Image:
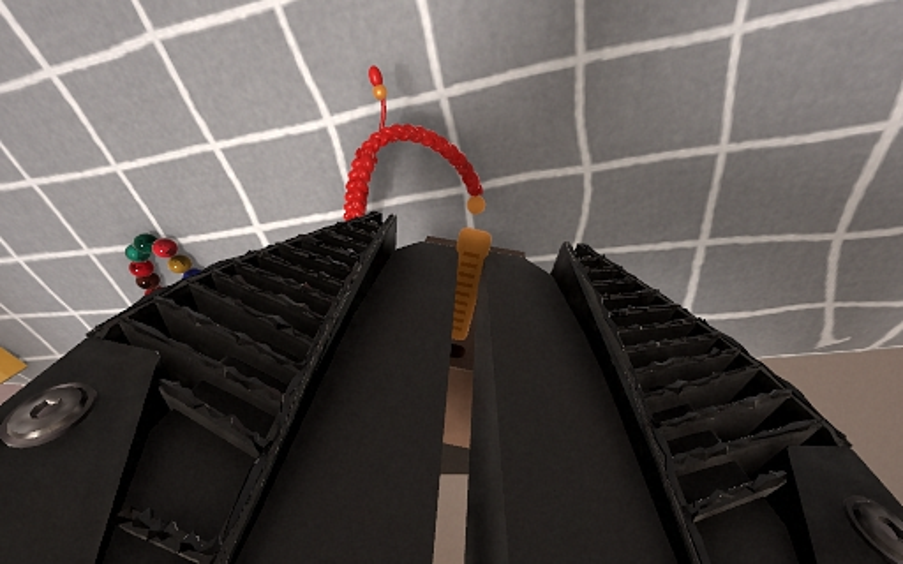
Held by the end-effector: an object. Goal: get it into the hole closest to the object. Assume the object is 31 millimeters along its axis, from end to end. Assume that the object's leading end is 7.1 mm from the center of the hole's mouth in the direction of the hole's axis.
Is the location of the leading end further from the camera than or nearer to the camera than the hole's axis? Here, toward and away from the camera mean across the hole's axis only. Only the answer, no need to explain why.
Nearer
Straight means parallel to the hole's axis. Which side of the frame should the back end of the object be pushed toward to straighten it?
Left
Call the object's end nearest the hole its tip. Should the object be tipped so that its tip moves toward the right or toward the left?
Its tip should move toward the right.
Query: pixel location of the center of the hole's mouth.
[450, 349]
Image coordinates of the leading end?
[452, 336]
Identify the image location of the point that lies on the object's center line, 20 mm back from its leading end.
[467, 271]
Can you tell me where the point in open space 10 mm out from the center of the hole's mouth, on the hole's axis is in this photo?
[454, 322]
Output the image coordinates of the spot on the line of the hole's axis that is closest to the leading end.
[453, 330]
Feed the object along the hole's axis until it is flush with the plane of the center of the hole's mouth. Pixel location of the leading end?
[449, 355]
